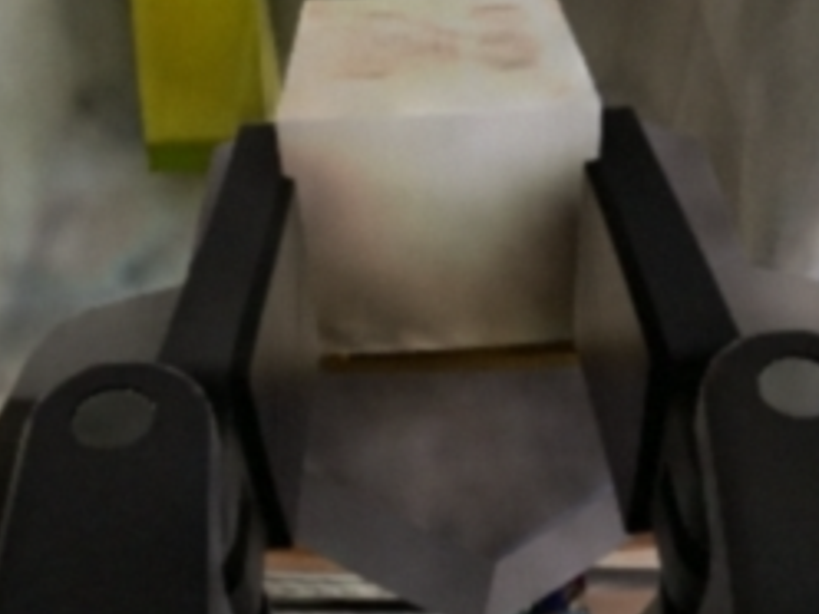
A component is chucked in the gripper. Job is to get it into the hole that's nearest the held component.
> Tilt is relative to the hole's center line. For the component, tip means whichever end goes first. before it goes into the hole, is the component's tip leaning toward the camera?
yes

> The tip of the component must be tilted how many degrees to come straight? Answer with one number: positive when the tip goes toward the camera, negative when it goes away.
-11°

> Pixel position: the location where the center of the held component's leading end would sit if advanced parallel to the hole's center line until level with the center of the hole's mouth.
(440, 327)

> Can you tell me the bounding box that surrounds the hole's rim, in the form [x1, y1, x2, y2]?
[338, 162, 619, 359]

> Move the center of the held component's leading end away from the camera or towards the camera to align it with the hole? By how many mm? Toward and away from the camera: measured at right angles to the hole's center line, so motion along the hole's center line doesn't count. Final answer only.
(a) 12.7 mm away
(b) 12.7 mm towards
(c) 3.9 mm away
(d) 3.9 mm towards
a

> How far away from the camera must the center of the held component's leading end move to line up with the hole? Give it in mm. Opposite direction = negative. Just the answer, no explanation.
+12.7

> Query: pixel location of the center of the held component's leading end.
(443, 266)

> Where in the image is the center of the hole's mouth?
(471, 252)
